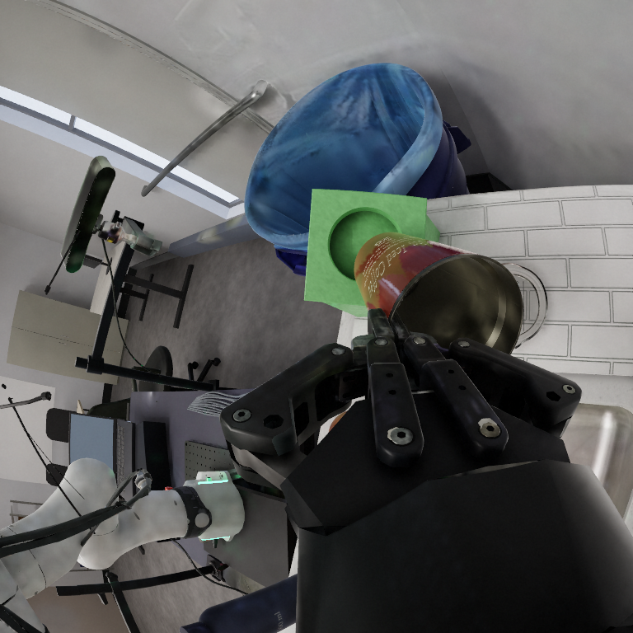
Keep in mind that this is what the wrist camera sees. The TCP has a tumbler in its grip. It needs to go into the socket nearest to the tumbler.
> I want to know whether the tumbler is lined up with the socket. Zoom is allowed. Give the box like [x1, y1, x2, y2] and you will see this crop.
[240, 150, 490, 400]
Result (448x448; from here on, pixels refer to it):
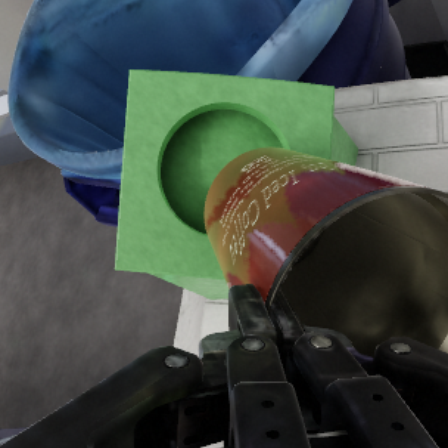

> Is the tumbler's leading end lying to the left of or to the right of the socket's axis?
right

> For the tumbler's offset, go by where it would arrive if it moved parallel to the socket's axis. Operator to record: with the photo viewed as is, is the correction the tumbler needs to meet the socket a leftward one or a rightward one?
Leftward

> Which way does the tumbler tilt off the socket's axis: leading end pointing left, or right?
left

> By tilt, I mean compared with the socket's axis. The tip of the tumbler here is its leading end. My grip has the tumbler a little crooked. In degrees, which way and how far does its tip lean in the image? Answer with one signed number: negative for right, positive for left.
11°

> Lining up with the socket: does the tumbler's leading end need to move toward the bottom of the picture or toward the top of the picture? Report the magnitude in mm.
23 mm up

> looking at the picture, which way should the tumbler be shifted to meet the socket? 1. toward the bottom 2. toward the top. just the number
2

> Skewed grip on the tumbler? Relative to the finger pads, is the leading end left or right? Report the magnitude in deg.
5° left

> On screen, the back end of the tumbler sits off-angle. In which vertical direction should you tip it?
Up

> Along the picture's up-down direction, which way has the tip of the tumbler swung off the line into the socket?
Upward
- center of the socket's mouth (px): [225, 170]
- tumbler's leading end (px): [267, 211]
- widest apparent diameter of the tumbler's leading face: 129 px
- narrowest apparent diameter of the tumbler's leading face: 120 px
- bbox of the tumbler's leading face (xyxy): [203, 147, 327, 272]
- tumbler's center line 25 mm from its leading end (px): [282, 224]
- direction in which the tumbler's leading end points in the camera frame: [-0.07, -0.39, 0.92]
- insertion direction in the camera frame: [0.14, -0.15, 0.98]
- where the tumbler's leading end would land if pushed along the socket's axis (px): [265, 211]
